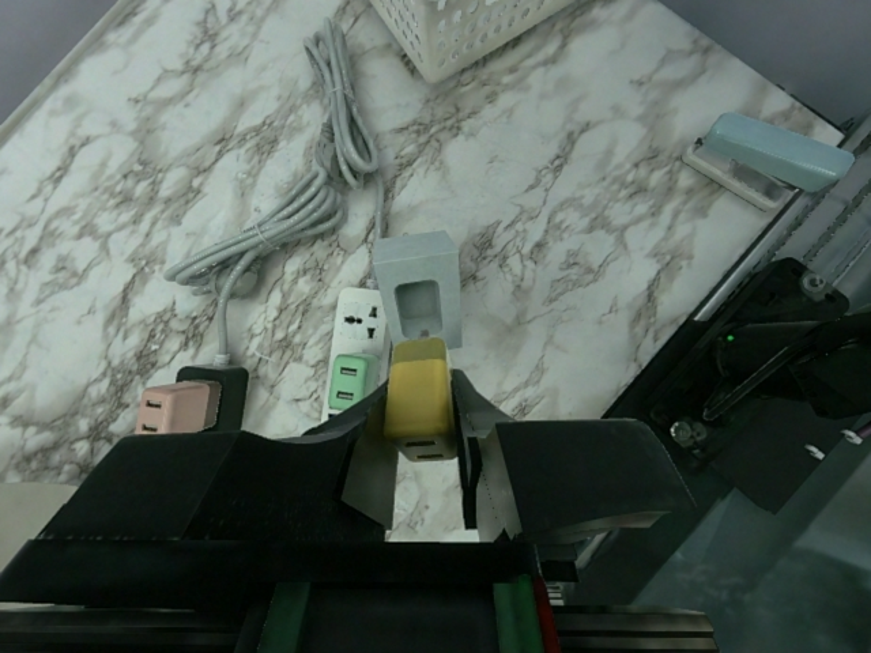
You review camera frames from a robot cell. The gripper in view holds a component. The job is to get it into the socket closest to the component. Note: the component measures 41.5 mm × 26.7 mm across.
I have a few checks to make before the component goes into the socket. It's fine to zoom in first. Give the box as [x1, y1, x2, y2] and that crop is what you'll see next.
[260, 220, 530, 490]
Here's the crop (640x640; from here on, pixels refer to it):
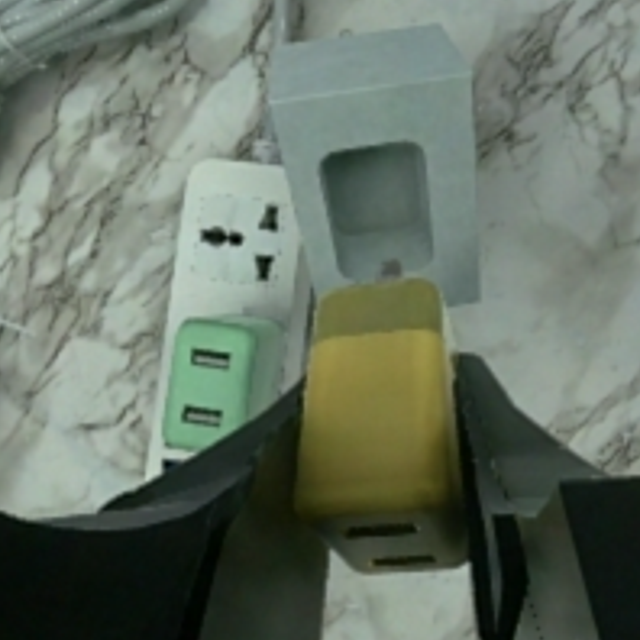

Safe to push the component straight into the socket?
No. Swing the component's rear end 10 degrees to the right and 12 degrees nearer to the camera, pivoting on its leading end. Twist it 7 degrees clockwise, as seen from its rear end. Shift the component 3.6 mm further from the camera. Then slide it straight in.

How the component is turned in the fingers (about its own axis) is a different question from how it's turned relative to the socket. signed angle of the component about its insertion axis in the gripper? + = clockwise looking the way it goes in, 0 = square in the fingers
-6°

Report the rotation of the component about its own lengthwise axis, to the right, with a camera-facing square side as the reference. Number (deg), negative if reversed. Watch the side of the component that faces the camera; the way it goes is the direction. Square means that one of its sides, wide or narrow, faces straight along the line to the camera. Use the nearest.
-13
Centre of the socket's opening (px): (379, 215)
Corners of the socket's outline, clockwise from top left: (314, 154), (423, 137), (435, 267), (340, 283)
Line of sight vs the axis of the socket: 32 degrees
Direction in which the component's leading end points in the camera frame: [-0.01, -0.75, 0.66]
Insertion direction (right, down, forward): [-0.15, -0.57, 0.81]
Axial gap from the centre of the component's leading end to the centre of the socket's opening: 35.7 mm
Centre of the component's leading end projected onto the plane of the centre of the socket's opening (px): (380, 204)
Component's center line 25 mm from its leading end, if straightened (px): (410, 348)
